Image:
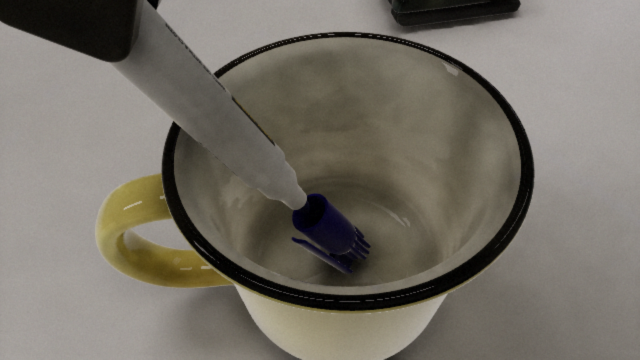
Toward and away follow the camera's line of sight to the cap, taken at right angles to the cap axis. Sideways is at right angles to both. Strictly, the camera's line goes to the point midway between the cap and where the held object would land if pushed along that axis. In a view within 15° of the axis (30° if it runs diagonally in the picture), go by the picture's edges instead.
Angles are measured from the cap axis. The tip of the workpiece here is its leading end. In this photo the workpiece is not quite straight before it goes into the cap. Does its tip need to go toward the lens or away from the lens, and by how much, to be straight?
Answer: Toward the lens, 1.9°
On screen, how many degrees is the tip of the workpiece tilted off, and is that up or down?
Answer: 3.6°, down
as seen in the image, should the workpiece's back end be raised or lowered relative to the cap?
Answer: it should be lowered.
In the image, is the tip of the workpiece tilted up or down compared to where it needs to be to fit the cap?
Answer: down
